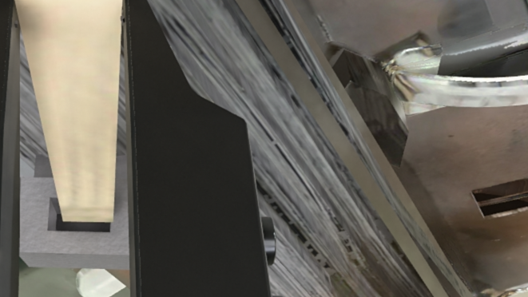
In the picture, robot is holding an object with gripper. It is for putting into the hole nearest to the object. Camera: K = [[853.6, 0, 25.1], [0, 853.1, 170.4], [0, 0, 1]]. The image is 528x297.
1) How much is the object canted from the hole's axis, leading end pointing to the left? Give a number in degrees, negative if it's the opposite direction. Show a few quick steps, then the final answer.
Leading end at (88, 211)
50 mm back along its center line: (85, 163)
If it were straight, that would be at (80, 173)
The difference has a component of 5.5 px to the right
At about 4.29 px/mm, that's 5.5 / 4.29 = 1.3 mm
Its back end leans asin(1.3 / 50) = 1° that way, so its leading end points to the left
Answer: 1
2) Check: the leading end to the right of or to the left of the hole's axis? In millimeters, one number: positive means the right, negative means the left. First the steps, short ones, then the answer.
Leading end at (88, 211), hole at (79, 214)
Gap along the axis ≈ 2.9 mm
Pushed straight in, it lands at (89, 213)
Its miss has a component of 9.3 px to the right
Scale that way ≈ 3.42 px/mm
Offset = 9.3 / 3.42 = 2.7 mm
Answer: 2.7
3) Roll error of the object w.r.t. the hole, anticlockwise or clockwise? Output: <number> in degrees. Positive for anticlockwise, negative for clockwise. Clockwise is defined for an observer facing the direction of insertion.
1
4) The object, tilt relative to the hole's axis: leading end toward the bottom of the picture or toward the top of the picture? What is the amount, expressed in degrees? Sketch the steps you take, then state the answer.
Leading end at (88, 211)
50 mm back along its center line: (85, 163)
If it were straight, that would be at (80, 173)
The difference has a component of 9.3 px toward the top of the picture
At about 4.17 px/mm, that's 9.3 / 4.17 = 2.2 mm
Its back end leans asin(2.2 / 50) = 3° that way, so its leading end points toward the bottom of the picture
Answer: 3° down
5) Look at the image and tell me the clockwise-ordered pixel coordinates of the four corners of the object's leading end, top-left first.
(63, 201), (114, 201), (114, 222), (63, 221)
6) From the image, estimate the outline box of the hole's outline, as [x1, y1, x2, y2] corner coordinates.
[47, 197, 112, 232]
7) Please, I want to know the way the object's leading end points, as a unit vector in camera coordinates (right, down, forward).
[0.08, 0.27, 0.96]
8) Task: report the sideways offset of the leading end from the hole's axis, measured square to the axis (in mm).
2.7
